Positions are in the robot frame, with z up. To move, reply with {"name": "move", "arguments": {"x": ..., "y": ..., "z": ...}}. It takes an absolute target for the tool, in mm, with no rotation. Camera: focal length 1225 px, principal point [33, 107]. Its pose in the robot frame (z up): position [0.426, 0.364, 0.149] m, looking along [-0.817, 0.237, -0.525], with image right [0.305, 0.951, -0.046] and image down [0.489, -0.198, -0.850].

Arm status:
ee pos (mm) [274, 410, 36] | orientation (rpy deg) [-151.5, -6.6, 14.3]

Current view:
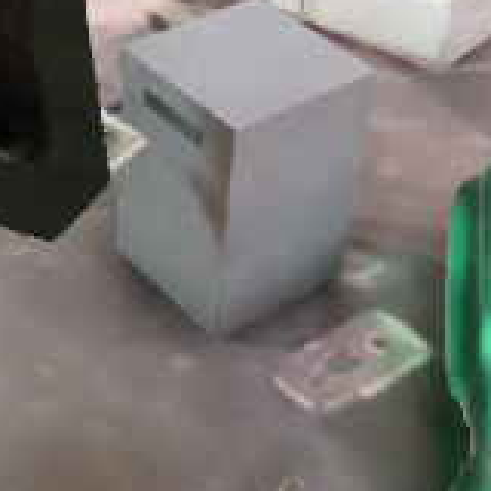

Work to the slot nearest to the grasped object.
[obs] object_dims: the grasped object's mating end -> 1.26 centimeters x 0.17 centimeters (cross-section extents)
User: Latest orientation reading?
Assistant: [-151.5, -6.6, 14.3]
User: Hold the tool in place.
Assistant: {"name": "move", "arguments": {"x": 274, "y": 410, "z": 36}}
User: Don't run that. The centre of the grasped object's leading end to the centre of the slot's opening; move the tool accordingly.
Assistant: {"name": "move", "arguments": {"x": 272, "y": 419, "z": 34}}
